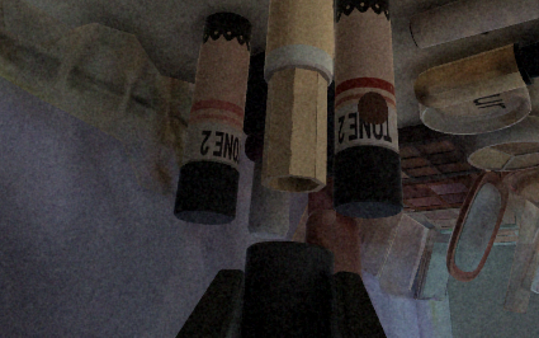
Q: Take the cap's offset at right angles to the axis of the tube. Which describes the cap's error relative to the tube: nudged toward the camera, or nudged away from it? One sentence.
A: It's nudged away from the camera.
